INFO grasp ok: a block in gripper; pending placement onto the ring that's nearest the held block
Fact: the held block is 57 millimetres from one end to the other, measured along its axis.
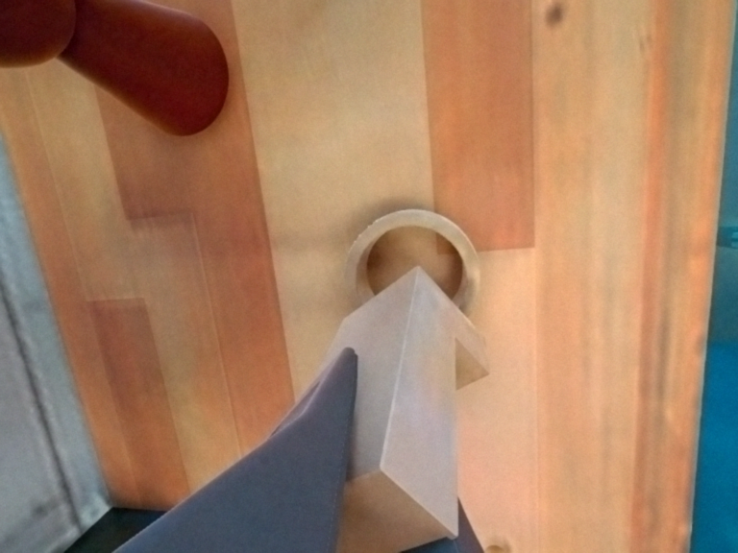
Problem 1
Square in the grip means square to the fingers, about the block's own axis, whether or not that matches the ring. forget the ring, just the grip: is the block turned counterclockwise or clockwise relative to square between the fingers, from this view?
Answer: clockwise
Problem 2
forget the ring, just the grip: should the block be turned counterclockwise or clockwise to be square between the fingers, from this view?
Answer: counterclockwise
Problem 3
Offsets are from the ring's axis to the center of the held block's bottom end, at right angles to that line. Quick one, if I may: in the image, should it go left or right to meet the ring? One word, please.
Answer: left
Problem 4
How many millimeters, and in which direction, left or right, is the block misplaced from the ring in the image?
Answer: 4 mm, right
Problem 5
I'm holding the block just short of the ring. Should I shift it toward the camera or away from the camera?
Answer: I should shift it toward the camera.
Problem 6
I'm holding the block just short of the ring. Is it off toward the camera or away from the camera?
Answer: It's off away from the camera.
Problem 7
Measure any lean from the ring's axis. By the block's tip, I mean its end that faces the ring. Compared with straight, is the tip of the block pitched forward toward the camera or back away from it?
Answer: The tip is pitched forward toward the camera.
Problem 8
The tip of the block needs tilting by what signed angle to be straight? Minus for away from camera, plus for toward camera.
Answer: -15°
